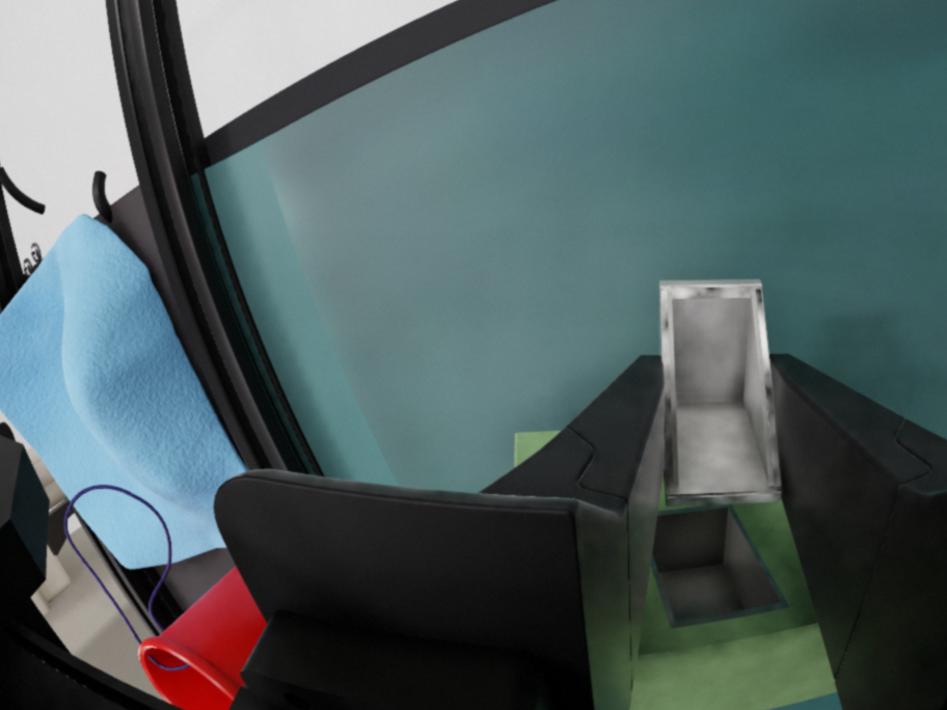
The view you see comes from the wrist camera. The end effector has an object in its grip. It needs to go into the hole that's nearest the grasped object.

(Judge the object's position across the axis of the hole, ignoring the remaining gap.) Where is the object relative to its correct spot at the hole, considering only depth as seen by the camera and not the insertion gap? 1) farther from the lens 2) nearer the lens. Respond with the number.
1
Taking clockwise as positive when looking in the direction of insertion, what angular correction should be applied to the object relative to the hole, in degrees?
-10°
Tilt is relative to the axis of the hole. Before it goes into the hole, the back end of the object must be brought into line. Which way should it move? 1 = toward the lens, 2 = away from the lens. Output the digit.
2
